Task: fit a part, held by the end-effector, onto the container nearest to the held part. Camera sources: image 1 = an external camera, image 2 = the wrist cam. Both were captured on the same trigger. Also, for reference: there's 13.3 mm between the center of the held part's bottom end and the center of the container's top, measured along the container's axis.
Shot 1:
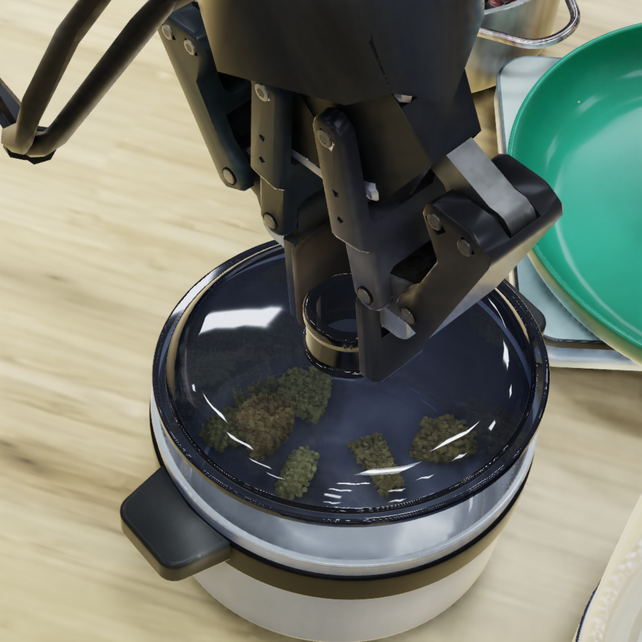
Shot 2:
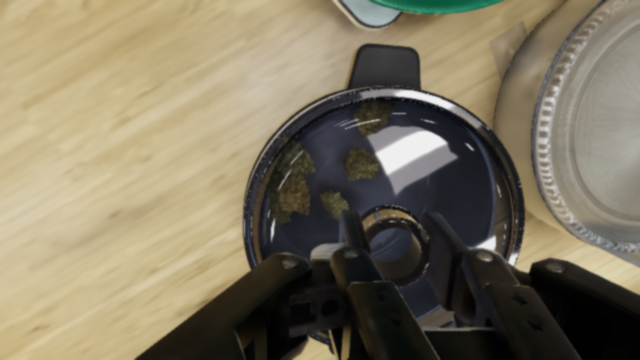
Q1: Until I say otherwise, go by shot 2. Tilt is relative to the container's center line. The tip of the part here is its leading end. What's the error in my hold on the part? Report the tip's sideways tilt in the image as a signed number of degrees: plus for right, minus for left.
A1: 8°

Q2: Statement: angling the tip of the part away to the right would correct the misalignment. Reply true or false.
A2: false

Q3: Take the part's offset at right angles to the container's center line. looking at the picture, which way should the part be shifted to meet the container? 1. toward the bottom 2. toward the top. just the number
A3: 1

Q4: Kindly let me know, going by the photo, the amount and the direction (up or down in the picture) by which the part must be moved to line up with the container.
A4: Down, 0.8 mm

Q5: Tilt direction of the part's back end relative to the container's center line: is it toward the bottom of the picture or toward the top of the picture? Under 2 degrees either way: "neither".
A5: neither

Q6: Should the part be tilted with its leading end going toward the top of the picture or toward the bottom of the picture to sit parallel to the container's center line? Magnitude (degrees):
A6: 1 degree up
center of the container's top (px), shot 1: (346, 395)
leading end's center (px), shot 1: (350, 368)
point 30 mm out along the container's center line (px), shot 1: (354, 338)
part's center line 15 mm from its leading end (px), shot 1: (350, 335)
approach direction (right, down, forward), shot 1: [-0.07, 0.61, 0.79]
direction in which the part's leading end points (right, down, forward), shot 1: [0.01, 0.70, 0.72]
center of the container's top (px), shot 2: (375, 220)
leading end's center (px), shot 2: (382, 228)
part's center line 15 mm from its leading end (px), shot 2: (388, 241)
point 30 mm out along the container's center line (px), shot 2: (395, 245)
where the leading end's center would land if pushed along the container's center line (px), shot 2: (374, 218)
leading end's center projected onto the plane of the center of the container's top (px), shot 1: (347, 393)
